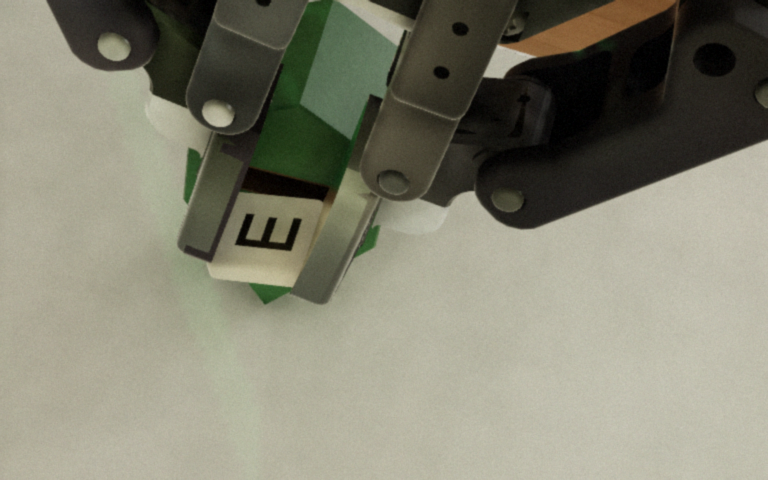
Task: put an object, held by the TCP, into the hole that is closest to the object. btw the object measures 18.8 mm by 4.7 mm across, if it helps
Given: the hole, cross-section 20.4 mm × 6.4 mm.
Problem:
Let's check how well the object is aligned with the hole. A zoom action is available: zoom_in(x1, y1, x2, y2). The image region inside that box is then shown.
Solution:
zoom_in(180, 130, 400, 350)
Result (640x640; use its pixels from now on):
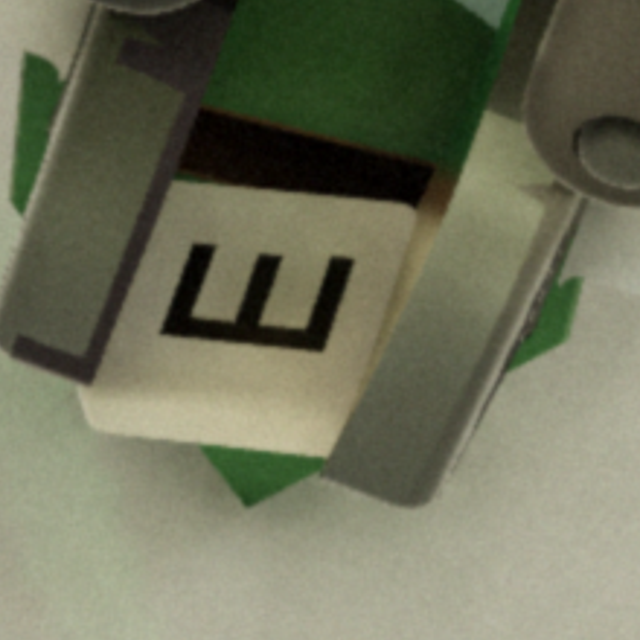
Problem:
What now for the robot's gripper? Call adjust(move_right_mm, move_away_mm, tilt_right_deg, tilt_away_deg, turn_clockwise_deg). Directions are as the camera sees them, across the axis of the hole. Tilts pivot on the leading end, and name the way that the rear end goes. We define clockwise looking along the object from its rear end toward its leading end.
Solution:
adjust(0.0, 0.1, 1, -1, 15)
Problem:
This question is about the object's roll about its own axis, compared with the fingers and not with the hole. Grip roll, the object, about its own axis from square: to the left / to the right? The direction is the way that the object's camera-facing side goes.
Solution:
left
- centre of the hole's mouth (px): (305, 167)
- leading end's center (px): (291, 209)
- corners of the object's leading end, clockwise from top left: (150, 171), (424, 198), (433, 247), (162, 220)
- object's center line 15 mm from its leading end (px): (231, 381)
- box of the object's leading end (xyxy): [150, 171, 433, 247]
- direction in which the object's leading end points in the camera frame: [0.21, -0.75, 0.63]
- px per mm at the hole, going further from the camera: 9.9
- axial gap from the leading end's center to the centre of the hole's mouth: 3.9 mm
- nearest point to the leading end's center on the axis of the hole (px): (291, 210)
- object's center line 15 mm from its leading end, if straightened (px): (237, 379)
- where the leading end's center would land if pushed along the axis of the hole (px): (305, 166)
